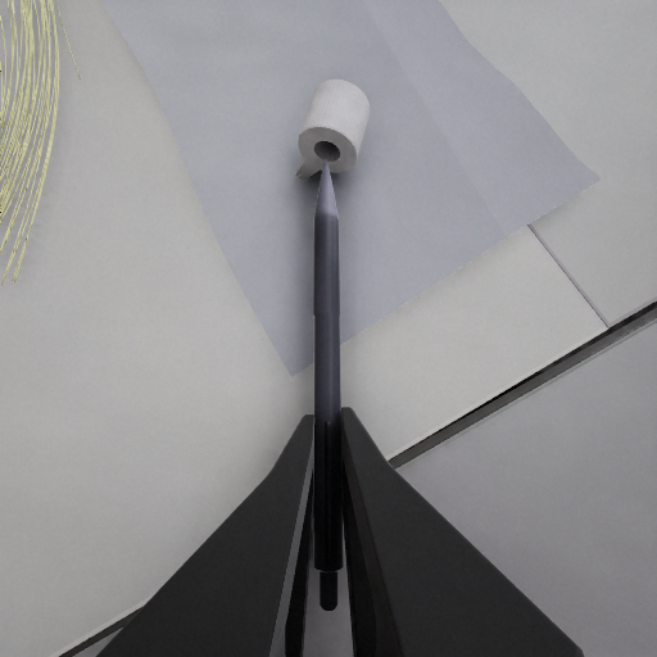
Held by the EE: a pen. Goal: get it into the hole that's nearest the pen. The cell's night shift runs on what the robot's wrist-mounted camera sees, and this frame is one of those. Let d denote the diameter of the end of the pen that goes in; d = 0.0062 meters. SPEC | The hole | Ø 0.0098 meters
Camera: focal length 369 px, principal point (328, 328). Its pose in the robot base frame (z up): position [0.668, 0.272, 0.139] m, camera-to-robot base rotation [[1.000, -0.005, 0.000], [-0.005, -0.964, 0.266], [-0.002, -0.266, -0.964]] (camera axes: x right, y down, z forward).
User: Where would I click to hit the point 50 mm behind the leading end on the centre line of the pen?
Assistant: (326, 286)
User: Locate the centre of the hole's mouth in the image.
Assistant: (327, 151)
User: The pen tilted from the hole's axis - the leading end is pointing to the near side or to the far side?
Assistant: far side
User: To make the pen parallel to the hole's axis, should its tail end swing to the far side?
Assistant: yes
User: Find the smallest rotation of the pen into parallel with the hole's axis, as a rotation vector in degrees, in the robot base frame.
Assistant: [0, 0, -15]
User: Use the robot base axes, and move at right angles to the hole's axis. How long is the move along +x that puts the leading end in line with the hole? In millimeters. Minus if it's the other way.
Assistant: 0
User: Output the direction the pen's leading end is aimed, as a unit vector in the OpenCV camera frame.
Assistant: [-0.01, -0.96, 0.27]
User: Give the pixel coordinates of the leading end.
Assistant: (325, 159)
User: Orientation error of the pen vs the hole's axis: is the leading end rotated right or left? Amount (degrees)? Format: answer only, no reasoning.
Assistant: left, 15 degrees
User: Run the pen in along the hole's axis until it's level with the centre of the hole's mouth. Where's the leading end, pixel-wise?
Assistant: (327, 155)
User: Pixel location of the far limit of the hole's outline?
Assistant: (324, 160)
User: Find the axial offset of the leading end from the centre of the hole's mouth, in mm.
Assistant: 2 mm
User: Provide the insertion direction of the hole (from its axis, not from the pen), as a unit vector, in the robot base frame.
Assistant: [0.26, 0.97, 0.00]
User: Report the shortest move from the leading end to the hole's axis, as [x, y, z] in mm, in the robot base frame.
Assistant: [0.1, 0.0, 2.0]
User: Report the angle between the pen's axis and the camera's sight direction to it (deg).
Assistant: 50 degrees
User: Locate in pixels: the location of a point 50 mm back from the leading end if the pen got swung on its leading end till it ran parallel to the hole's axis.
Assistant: (287, 281)
